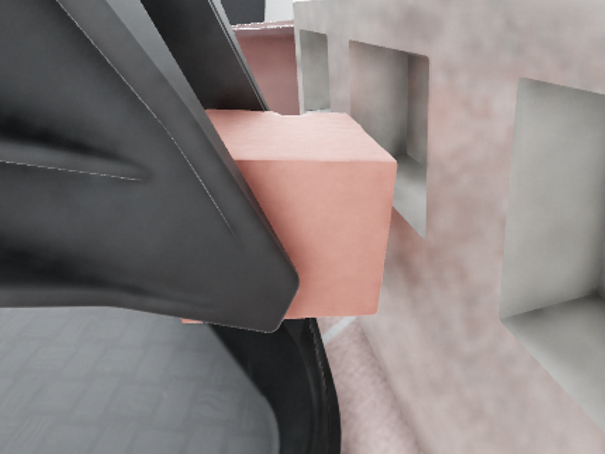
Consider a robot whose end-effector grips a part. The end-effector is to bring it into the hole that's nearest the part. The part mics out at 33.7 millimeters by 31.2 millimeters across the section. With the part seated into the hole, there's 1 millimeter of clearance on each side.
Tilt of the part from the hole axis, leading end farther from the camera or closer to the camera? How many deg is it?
1° closer

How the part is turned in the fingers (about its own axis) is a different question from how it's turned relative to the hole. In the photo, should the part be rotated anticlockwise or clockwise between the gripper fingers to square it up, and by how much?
It should be rotated 5° clockwise between the fingers.

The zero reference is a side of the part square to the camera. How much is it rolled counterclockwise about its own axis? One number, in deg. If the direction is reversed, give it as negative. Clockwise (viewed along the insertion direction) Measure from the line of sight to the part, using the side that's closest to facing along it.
-27

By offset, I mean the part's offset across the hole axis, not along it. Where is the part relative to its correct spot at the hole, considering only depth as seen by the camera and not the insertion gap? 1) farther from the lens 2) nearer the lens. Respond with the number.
1

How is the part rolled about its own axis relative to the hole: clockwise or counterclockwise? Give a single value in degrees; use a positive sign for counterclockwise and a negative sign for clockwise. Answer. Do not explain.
+1

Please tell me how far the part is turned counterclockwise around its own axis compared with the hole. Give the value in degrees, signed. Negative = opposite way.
+1
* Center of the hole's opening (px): [380, 123]
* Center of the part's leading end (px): [361, 198]
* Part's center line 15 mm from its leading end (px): [295, 198]
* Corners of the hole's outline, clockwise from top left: [348, 39], [429, 56], [425, 241], [352, 162]
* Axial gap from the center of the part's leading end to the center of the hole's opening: 4.6 mm
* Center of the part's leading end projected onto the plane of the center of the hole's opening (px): [380, 195]
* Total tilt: 10°
